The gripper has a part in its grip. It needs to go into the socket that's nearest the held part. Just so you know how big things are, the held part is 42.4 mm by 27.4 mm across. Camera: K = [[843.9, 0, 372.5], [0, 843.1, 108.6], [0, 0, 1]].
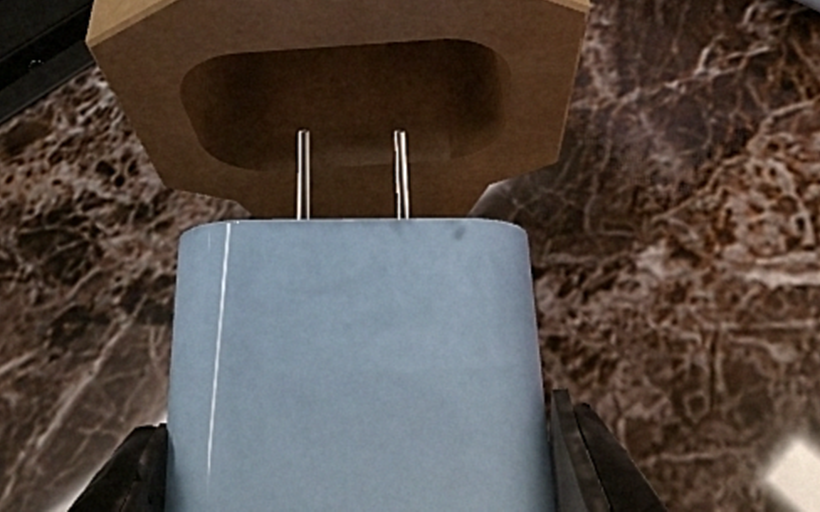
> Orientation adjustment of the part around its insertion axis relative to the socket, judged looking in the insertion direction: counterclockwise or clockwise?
counterclockwise

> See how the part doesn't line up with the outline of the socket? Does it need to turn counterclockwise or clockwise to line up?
counterclockwise

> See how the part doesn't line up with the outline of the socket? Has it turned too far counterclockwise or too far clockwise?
clockwise

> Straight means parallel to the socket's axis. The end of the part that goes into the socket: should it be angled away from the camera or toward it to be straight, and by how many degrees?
Away from the camera, 11.0°

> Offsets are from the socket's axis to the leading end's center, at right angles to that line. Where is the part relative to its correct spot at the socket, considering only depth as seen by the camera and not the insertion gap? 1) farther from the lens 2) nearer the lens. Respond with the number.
1
